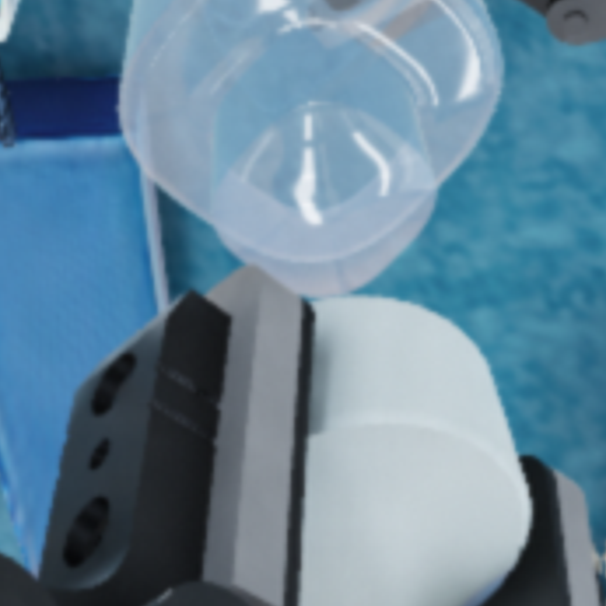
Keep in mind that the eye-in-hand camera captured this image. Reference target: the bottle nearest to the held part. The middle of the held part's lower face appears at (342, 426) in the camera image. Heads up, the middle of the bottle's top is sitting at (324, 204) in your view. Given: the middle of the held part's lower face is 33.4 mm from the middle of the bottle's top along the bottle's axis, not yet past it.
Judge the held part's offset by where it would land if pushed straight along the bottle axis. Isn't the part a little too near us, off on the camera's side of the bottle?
No
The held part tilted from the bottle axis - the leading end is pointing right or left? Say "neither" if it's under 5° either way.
neither
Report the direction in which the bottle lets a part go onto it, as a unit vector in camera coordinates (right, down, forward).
[-0.22, -0.56, 0.80]
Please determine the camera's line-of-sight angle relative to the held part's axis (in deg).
42
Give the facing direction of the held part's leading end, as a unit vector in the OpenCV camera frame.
[-0.24, -0.57, 0.79]
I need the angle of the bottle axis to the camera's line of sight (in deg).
31
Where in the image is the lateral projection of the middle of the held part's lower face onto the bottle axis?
(350, 370)
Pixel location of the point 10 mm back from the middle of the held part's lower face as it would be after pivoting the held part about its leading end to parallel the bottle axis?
(352, 489)
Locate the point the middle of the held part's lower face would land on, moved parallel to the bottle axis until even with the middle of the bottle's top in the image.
(317, 256)
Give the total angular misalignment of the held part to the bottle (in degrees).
1
